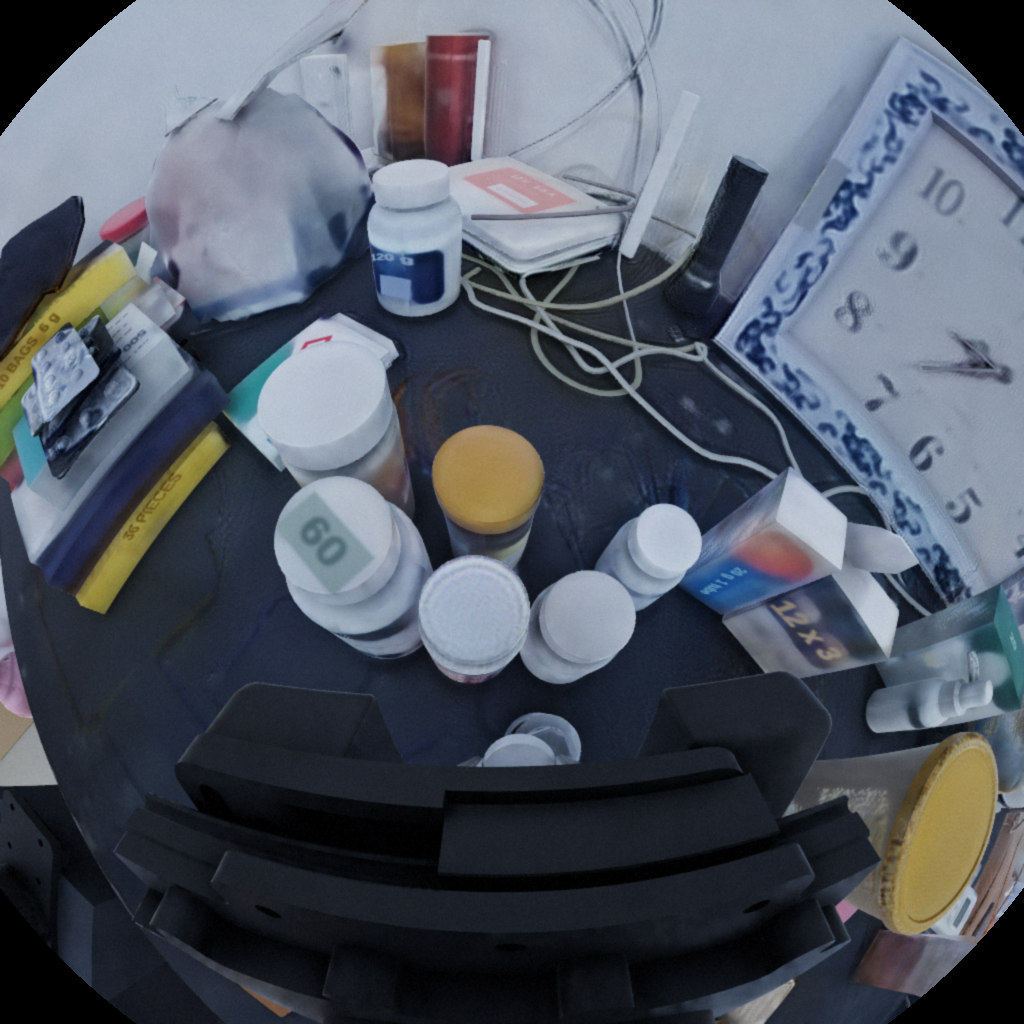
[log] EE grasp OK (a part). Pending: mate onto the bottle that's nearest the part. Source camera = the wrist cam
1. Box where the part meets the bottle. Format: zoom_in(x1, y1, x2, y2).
zoom_in(440, 670, 650, 880)
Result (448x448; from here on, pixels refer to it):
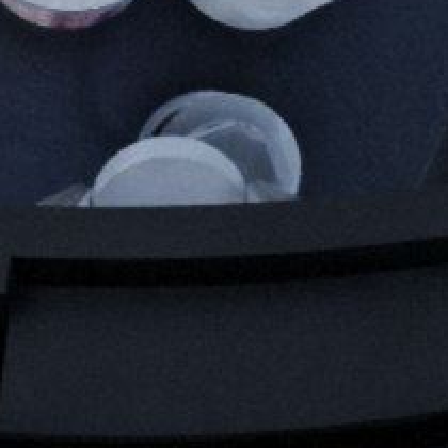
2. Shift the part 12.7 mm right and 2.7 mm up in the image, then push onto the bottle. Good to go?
No. Swing the part's tail end 6° right and 15° up in the image, pivoting on its leading end. Then make that move, and push it straight on.
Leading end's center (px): [169, 203]
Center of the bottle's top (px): [234, 180]
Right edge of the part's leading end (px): [248, 204]
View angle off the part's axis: 24°
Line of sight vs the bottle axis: 12°
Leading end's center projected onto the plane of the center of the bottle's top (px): [165, 197]
